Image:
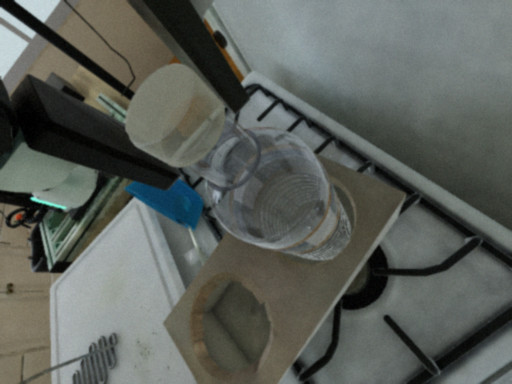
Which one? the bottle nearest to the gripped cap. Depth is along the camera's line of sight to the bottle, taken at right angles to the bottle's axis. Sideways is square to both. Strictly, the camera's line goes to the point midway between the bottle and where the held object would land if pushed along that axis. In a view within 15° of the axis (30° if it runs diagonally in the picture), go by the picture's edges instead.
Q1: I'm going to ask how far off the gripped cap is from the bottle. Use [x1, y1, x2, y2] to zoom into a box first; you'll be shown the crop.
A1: [130, 80, 260, 210]
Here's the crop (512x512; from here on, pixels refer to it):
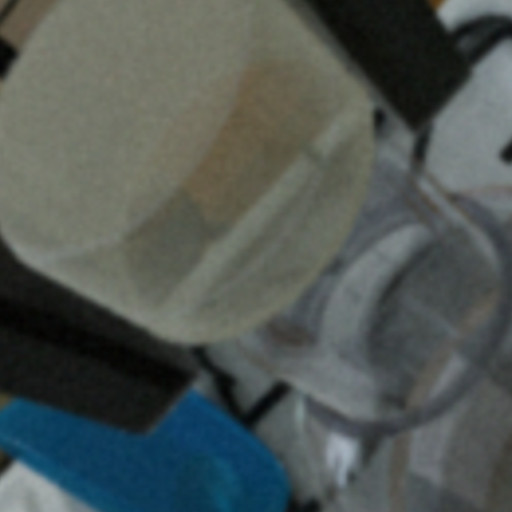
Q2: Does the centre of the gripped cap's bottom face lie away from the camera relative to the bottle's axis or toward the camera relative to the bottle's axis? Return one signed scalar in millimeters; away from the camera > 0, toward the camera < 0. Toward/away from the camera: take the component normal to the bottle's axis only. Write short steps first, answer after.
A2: Leading end at (234, 189), bottle at (329, 258)
Gap along the axis ≈ 11.8 mm
Pushed straight on, it lands at (322, 259)
Its miss has a component of 5.2 px away from the camera
Scale that way ≈ 7.11 px/mm
Offset = 5.2 / 7.11 = 0.7 mm
Answer: +0.7
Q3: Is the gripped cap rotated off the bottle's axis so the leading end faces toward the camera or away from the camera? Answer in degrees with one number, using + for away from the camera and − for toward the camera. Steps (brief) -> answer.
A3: If it were straight, the gripped cap would be seen about 57° from end-on
It's seen about 52° from end-on
Its back end leans 57 - 52 = 5° toward the camera, so its leading end points away from the camera
Answer: +5
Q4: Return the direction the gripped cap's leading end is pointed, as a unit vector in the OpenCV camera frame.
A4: [0.42, 0.26, 0.87]
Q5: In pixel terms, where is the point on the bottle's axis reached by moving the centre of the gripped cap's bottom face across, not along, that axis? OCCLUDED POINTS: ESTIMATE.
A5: (242, 188)
